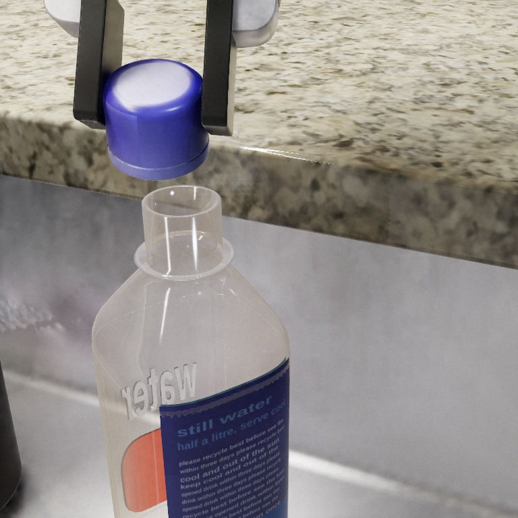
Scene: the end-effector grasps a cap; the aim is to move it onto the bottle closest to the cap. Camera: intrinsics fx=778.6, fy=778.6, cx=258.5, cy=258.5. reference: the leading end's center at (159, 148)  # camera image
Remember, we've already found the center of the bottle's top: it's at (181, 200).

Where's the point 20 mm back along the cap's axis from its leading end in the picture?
(154, 92)
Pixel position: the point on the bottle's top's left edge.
(141, 203)
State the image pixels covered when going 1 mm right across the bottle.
3.2
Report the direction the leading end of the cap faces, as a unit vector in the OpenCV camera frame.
[-0.02, 0.70, 0.71]
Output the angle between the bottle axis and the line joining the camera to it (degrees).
66°
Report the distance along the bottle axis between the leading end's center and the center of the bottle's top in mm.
18.1 mm
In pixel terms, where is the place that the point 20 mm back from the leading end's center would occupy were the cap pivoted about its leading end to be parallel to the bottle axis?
(154, 84)
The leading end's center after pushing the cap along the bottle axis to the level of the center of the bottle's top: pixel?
(163, 202)
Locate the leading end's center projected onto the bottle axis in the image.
(178, 147)
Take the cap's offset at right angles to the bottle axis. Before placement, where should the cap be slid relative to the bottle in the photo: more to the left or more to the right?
It should be slid more to the right.
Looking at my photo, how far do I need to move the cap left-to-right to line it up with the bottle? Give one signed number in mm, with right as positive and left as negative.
+5.9 mm
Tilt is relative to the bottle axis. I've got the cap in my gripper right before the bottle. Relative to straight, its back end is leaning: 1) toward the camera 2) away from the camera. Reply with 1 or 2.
1
